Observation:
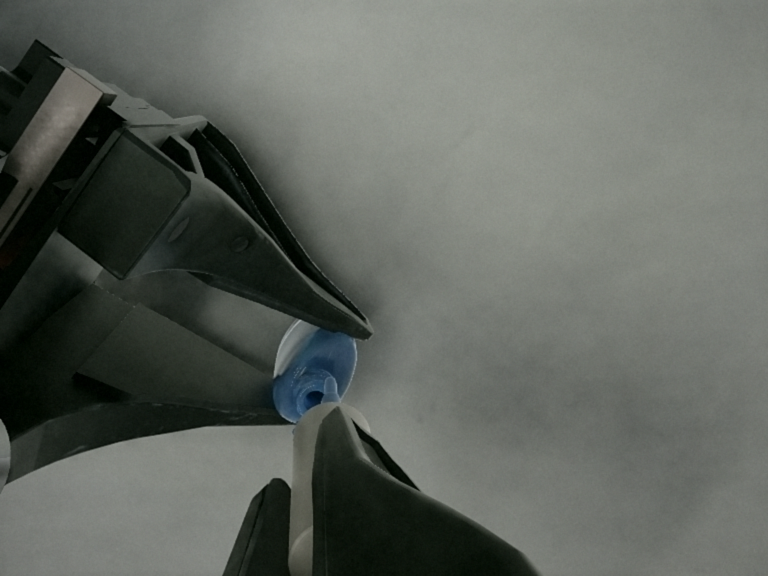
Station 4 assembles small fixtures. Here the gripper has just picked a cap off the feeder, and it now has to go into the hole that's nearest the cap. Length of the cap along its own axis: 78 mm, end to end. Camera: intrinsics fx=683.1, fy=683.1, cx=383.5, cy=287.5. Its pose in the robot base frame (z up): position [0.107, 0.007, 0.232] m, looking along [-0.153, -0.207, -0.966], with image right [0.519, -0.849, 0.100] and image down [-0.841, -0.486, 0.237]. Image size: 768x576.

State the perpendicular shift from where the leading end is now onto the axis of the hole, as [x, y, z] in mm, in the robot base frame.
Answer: [-9.8, -1.3, 0.0]
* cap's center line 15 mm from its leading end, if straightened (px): (331, 402)

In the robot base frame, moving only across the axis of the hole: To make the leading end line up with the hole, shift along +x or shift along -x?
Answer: -x
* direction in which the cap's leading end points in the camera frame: [-0.09, -0.23, 0.97]

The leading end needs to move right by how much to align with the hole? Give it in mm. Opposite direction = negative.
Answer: -4

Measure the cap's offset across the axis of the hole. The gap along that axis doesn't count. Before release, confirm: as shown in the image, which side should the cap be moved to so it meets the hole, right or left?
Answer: Left
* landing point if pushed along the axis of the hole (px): (329, 370)

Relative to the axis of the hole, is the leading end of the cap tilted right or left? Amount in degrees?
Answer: right, 1°

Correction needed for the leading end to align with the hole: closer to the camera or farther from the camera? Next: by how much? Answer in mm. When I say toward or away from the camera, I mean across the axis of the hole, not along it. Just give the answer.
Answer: farther, 9 mm

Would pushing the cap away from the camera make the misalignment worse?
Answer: No
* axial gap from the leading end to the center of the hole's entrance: 7 mm
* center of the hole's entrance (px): (315, 401)

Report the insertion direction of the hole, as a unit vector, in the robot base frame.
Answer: [0.00, 0.00, -1.00]

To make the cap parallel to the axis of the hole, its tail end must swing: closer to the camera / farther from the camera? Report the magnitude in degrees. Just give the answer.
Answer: 0°
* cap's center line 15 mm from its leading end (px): (331, 402)
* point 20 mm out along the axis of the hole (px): (316, 433)
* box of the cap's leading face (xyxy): [325, 374, 335, 384]
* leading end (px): (330, 379)
